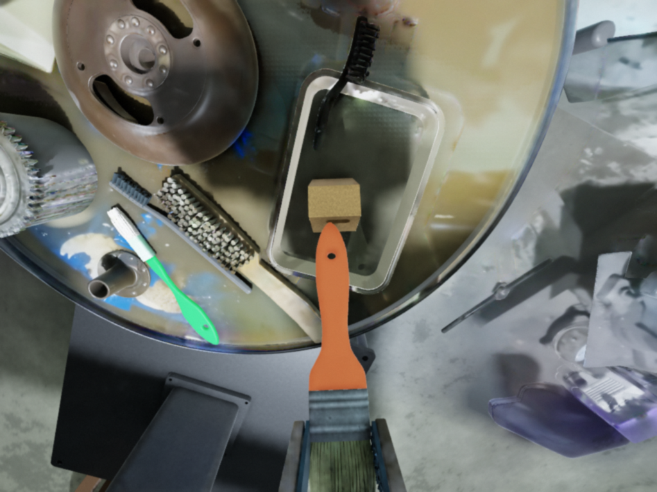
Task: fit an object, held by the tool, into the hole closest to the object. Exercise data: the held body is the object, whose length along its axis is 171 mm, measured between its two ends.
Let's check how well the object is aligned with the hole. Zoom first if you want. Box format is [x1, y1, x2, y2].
[280, 180, 390, 290]
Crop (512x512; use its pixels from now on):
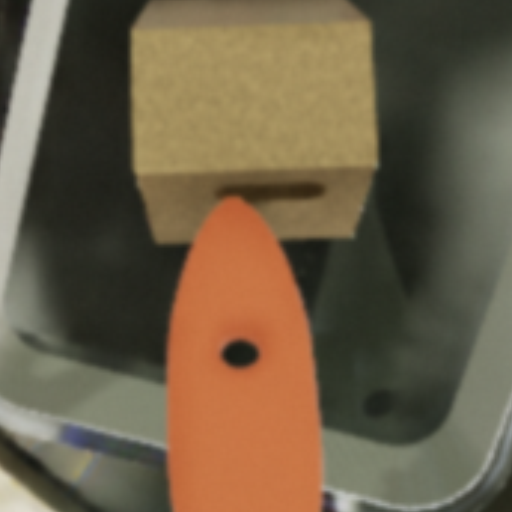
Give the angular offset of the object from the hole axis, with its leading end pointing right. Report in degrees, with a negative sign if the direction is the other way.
-1
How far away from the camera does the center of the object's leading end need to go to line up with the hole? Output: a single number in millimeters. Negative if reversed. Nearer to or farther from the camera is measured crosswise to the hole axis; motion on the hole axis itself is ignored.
-0.3
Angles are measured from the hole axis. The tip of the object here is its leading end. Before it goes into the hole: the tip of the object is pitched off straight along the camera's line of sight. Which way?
Away from the lens
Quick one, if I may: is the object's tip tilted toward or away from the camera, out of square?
Away
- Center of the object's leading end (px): (232, 202)
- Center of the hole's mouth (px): (270, 192)
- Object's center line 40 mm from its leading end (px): (244, 441)
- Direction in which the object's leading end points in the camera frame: [-0.04, -0.93, 0.37]
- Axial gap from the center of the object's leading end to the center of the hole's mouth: 1.4 mm
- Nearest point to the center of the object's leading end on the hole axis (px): (270, 201)
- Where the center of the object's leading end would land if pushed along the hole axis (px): (232, 194)
